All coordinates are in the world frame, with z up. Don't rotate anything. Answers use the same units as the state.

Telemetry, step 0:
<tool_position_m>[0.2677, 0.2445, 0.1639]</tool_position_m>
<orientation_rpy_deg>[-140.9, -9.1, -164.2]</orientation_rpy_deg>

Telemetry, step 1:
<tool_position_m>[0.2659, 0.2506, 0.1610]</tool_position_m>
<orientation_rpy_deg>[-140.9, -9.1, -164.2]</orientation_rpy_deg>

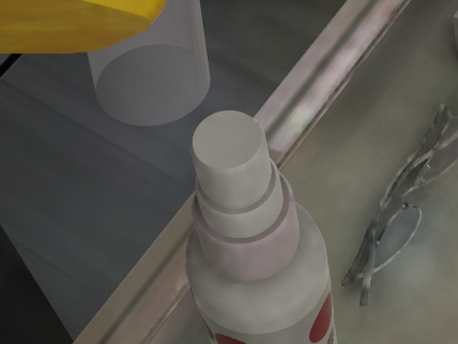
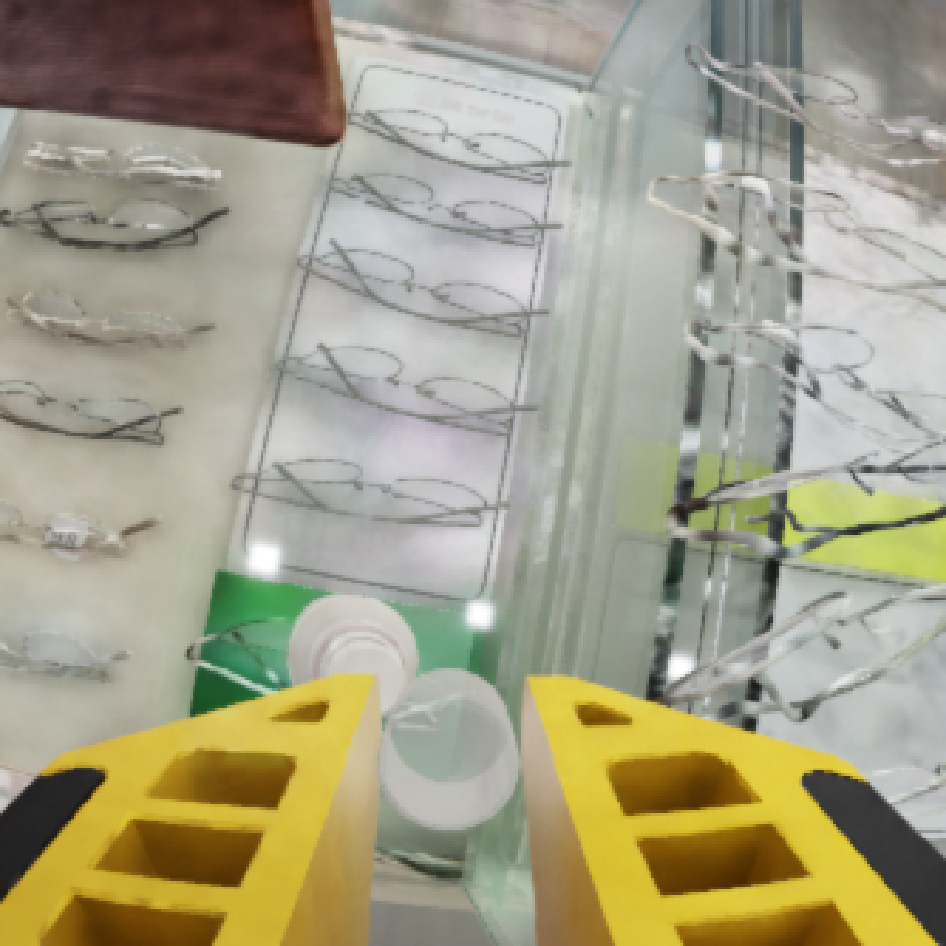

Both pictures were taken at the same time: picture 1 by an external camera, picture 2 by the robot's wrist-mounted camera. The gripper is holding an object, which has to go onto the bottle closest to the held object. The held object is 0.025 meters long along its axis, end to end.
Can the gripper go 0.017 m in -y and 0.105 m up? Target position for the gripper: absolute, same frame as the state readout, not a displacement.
[0.2659, 0.2336, 0.2660]
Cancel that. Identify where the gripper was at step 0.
[0.2677, 0.2445, 0.1639]
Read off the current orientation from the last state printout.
[-140.9, -9.1, -164.2]
